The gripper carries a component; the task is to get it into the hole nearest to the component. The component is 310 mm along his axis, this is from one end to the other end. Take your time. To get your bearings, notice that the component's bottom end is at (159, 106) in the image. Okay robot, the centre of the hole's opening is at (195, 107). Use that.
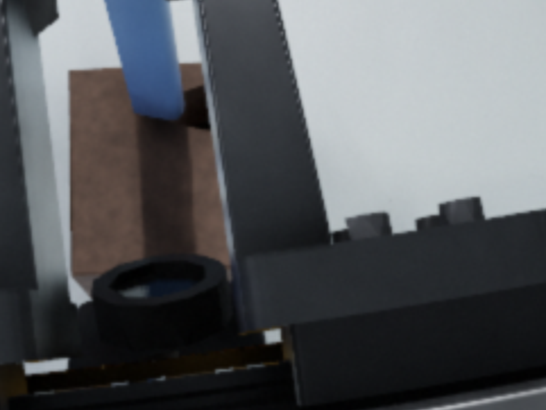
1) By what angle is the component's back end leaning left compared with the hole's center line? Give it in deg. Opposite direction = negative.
-1
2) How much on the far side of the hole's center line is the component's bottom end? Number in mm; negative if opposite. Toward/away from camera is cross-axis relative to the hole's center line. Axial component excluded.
+1.7
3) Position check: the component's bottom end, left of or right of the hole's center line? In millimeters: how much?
Left, 8.9 mm
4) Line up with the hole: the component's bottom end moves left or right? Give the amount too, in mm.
Right, 8.9 mm
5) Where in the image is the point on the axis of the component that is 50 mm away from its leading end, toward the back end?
(144, 30)
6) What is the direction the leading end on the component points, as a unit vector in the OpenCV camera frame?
[0.12, 0.35, 0.93]
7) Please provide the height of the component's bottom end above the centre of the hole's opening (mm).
2.6 mm
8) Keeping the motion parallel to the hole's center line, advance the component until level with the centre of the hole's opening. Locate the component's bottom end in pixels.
(159, 109)
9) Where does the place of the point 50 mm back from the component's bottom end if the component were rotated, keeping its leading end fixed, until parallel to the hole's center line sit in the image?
(139, 33)
